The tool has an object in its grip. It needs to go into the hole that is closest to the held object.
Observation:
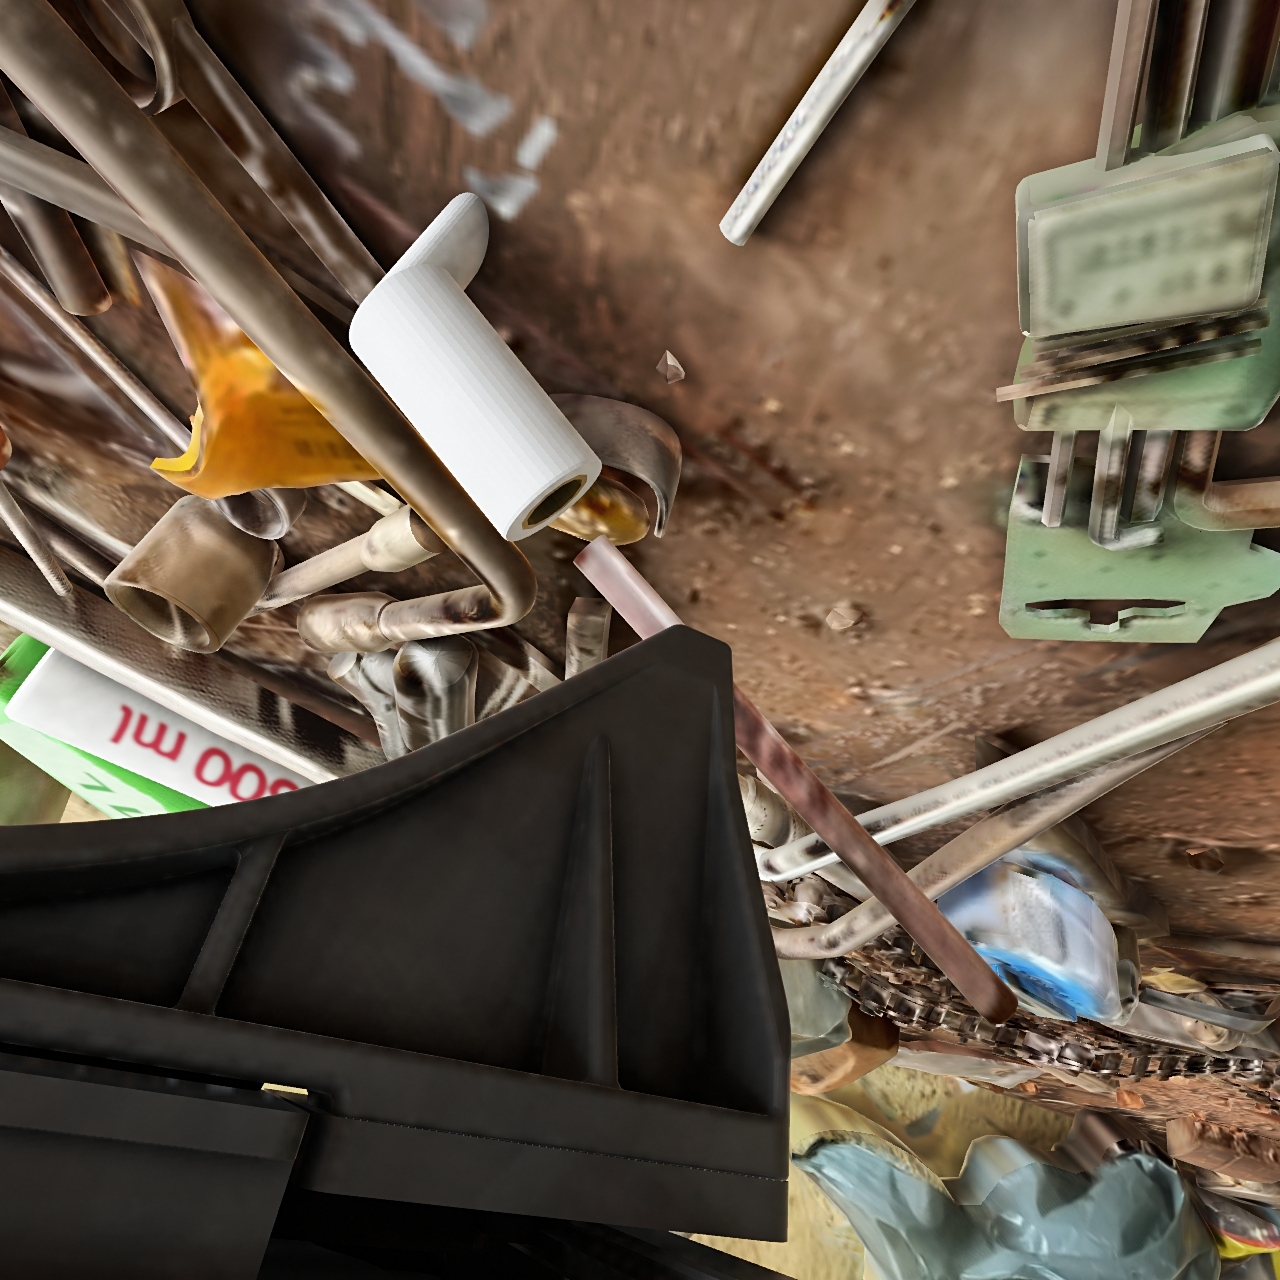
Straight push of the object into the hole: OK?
Not yet. Swing the object's back end 3° to the left, pivoting on its leading end. Shift the object 3 mm toward the viewer. Then push it straight in.
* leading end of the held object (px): (588,548)
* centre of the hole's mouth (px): (554,502)
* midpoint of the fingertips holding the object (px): (684,648)
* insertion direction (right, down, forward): [-0.63, -0.78, 0.03]
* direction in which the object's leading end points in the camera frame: [-0.67, -0.74, 0.00]
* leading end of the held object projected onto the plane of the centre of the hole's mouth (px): (555,507)
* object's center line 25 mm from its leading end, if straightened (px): (671,651)
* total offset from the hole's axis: 3 mm
